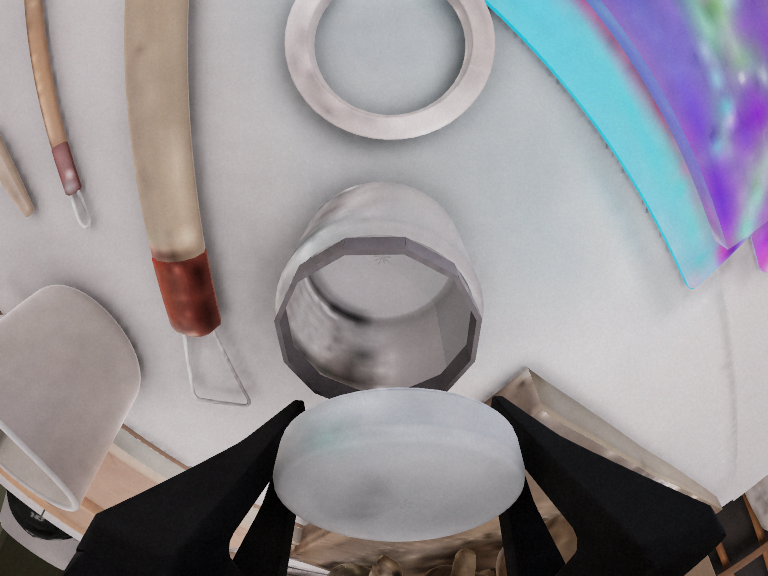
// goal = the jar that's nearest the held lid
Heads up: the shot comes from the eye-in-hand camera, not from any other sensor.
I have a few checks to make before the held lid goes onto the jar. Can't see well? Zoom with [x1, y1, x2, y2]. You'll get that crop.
[100, 156, 520, 576]
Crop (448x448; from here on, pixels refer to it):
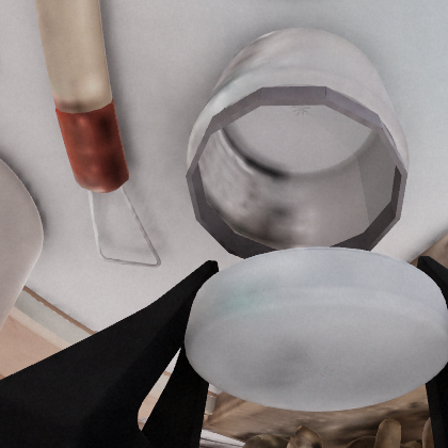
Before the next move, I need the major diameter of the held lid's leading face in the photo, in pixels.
253 px
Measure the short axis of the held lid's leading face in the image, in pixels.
134 px
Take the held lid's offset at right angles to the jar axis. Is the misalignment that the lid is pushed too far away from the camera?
Yes
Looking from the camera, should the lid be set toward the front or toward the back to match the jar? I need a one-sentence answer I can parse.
It should be set toward the front.
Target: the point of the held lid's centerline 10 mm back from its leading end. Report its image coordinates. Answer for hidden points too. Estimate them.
(319, 368)
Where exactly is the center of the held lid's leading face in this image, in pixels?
(319, 331)
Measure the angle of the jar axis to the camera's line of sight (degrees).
39°
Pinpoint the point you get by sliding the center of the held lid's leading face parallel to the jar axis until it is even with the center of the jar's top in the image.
(317, 262)
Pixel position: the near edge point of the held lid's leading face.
(323, 246)
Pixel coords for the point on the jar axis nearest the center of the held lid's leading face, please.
(292, 272)
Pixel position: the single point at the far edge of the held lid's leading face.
(316, 381)
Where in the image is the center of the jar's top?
(296, 199)
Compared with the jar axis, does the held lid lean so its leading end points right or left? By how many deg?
0°
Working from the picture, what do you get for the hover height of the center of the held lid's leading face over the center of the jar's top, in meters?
0.0229 m
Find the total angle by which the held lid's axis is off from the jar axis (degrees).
1°
